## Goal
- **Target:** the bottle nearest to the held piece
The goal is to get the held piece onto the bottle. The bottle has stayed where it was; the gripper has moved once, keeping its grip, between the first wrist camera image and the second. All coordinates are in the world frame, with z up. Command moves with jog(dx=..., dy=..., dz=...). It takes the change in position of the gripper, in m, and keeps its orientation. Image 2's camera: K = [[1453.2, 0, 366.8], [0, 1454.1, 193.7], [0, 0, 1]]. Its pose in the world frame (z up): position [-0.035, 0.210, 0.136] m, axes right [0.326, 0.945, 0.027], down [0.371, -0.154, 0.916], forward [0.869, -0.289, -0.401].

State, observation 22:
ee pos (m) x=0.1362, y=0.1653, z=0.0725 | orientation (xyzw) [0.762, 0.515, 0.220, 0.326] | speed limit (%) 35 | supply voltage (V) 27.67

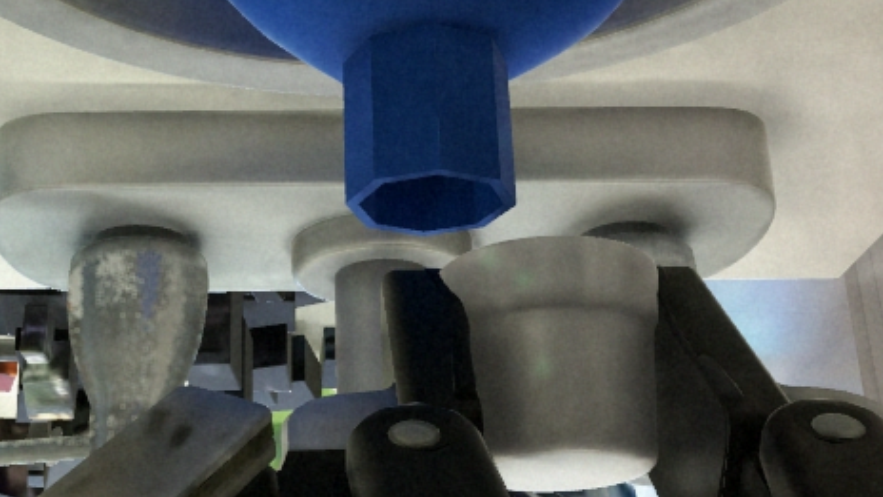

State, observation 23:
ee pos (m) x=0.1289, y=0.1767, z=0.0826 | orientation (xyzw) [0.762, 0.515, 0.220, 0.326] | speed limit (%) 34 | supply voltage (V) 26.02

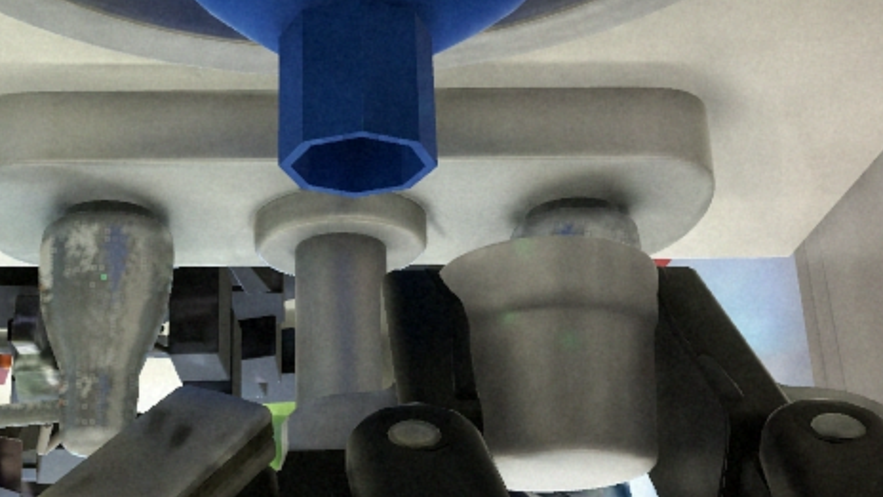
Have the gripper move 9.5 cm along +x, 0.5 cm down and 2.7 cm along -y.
jog(dx=0.0950, dy=-0.0270, dz=-0.0050)
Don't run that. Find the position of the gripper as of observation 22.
x=0.1362, y=0.1653, z=0.0725
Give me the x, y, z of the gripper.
x=0.1289, y=0.1767, z=0.0826
